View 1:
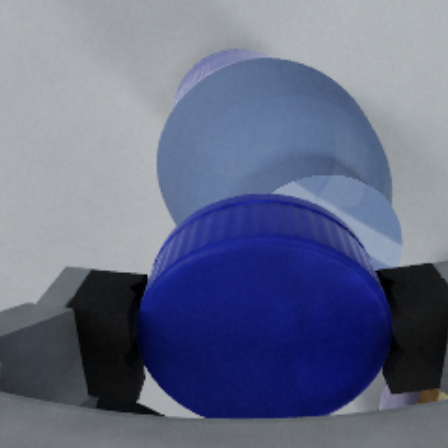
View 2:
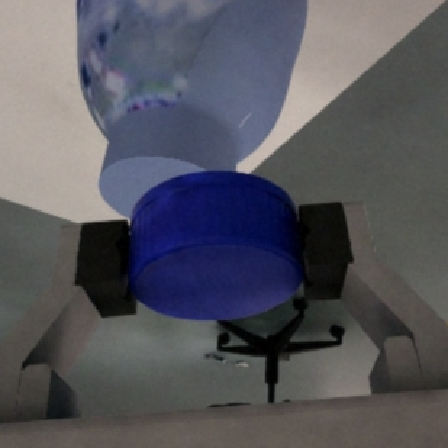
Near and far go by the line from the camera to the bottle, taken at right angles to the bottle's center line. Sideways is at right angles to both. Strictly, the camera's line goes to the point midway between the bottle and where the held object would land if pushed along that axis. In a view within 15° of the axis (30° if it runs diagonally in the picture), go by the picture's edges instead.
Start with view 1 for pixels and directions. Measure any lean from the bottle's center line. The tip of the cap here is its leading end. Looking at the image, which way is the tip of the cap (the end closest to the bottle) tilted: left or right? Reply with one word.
right

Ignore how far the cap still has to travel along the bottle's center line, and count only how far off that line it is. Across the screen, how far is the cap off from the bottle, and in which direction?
13.6 mm to the left
